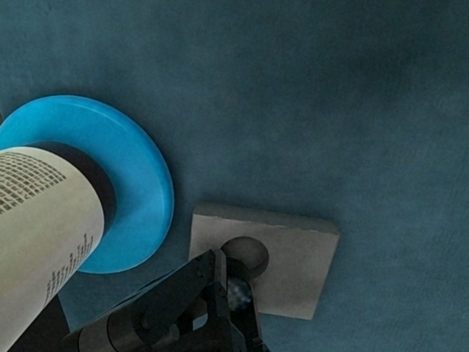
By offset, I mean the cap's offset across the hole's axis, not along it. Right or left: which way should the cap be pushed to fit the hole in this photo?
It should be pushed to the right.

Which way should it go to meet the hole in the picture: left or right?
Right

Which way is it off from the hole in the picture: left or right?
Left

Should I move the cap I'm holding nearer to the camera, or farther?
I should move it nearer.

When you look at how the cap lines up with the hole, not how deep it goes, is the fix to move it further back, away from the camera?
No
